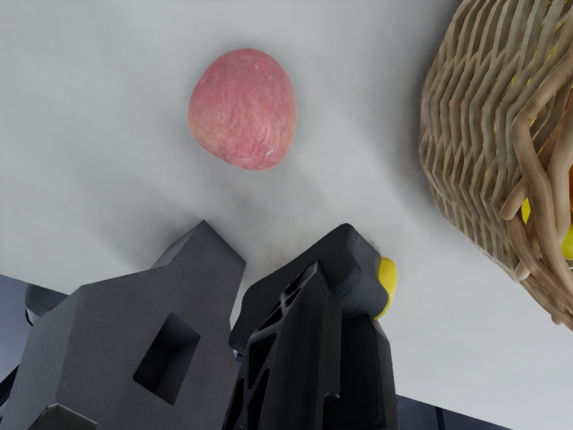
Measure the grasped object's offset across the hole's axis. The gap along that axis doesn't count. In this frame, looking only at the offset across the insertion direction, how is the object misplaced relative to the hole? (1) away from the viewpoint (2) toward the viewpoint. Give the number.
1

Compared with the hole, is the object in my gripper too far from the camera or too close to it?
It's too far from the camera.

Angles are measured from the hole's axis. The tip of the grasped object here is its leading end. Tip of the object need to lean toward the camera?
Yes

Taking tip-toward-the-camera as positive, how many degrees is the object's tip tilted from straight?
-11 degrees

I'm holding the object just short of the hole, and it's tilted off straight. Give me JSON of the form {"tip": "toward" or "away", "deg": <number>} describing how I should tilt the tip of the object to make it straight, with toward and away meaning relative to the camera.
{"tip": "toward", "deg": 11}
